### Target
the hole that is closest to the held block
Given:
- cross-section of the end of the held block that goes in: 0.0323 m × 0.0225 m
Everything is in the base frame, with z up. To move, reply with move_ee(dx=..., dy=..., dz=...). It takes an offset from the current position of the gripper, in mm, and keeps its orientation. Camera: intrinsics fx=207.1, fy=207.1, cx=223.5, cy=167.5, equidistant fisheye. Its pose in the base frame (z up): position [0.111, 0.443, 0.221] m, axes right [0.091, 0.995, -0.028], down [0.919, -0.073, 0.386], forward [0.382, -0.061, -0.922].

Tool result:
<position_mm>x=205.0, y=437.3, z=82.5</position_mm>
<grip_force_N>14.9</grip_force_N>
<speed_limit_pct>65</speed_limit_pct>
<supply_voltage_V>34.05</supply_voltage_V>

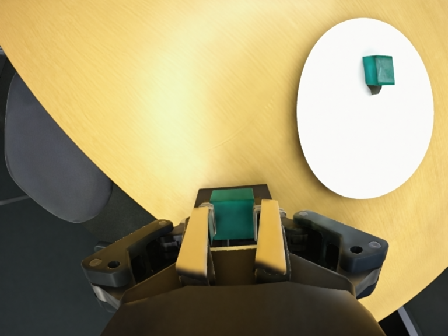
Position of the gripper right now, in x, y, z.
x=205.0, y=437.3, z=82.5
